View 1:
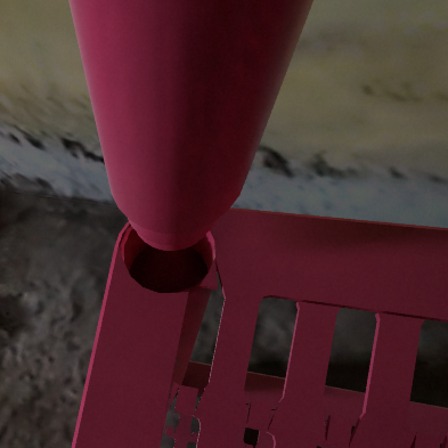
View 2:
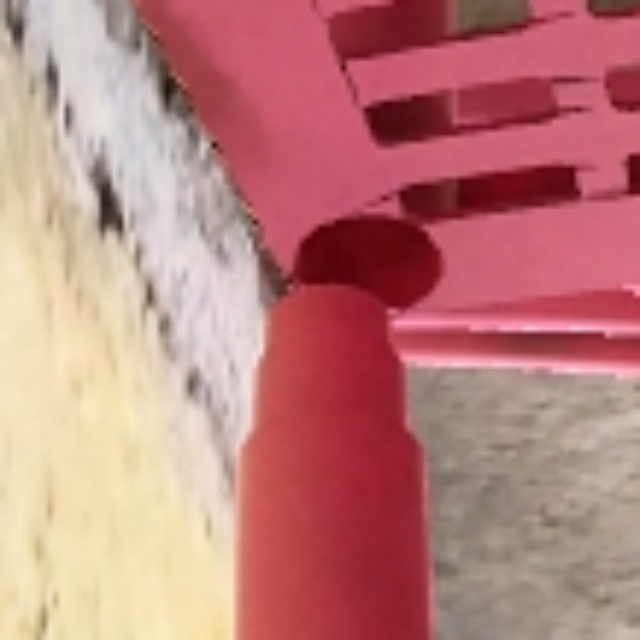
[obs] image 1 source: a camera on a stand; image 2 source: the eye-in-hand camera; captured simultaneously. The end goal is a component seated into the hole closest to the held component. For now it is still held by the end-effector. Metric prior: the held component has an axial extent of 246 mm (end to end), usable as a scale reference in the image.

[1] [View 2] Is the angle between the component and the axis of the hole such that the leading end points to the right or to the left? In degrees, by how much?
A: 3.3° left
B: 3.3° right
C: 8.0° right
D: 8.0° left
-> A

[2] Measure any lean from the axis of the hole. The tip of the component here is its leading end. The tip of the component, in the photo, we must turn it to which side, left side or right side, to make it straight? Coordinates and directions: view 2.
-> right

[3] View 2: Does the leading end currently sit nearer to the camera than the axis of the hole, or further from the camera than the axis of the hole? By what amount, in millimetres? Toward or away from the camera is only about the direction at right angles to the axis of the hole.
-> 2.0 mm further

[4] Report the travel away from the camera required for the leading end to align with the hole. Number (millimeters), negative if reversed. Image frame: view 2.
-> -2.0

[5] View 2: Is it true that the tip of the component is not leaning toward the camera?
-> Yes

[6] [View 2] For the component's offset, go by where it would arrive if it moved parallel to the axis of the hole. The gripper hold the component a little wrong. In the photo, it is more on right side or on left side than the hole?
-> Left side

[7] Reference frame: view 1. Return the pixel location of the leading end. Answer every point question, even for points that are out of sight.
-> (172, 212)

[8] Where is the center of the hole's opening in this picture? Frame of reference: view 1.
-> (168, 251)

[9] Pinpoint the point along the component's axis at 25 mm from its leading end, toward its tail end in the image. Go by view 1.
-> (175, 169)

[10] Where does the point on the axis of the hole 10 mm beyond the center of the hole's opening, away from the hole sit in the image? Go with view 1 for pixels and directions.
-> (168, 237)

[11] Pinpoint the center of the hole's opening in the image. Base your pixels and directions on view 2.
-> (369, 264)

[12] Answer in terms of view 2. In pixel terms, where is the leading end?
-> (328, 326)

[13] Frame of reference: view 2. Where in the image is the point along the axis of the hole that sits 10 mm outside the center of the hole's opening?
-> (367, 315)

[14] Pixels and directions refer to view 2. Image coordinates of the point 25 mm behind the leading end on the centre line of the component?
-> (331, 466)

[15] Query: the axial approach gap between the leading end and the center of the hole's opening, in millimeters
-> 10.7

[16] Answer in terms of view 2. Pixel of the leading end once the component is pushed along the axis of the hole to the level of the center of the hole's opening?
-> (331, 271)

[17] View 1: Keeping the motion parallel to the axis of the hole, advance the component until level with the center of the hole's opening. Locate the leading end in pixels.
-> (171, 229)
